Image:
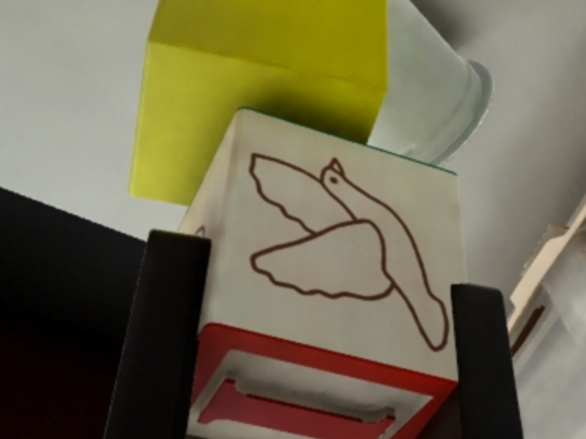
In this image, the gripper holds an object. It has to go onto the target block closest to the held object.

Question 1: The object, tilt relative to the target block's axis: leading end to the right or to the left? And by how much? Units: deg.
0°
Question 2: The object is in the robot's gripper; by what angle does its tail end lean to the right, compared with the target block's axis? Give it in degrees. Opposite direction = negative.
0
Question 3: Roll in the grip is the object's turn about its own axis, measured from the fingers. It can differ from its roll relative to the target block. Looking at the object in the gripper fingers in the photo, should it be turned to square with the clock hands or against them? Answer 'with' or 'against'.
against
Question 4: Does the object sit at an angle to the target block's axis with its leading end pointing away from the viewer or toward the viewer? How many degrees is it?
0°
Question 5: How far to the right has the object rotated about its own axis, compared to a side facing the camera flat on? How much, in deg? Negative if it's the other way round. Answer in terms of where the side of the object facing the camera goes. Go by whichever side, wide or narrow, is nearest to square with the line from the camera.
20
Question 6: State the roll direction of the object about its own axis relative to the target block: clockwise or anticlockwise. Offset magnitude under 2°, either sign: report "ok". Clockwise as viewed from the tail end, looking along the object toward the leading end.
Clockwise
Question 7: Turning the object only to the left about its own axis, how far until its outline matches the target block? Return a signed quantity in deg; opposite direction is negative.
9
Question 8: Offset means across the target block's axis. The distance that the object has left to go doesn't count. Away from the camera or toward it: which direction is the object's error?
Away from the camera.
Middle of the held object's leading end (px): (309, 209)
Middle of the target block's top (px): (249, 147)
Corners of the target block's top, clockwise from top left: (145, 38), (391, 88), (333, 234), (125, 198)
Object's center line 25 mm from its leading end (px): (298, 381)
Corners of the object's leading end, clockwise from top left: (239, 103), (461, 173), (364, 294), (170, 242)
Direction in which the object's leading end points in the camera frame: [0.02, -0.70, 0.72]
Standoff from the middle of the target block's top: 2.5 mm
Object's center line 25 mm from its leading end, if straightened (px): (297, 380)
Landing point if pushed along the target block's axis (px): (310, 195)
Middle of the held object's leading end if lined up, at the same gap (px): (247, 161)
